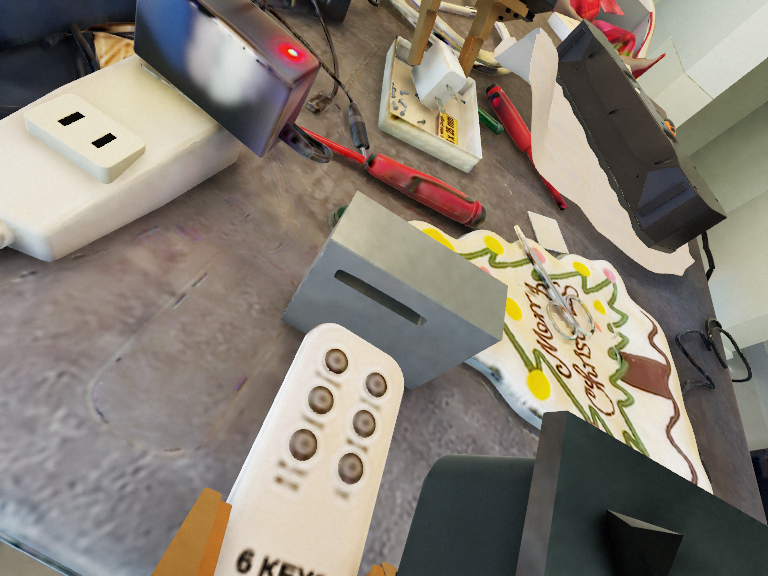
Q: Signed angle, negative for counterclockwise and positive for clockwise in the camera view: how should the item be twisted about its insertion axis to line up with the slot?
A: -7°
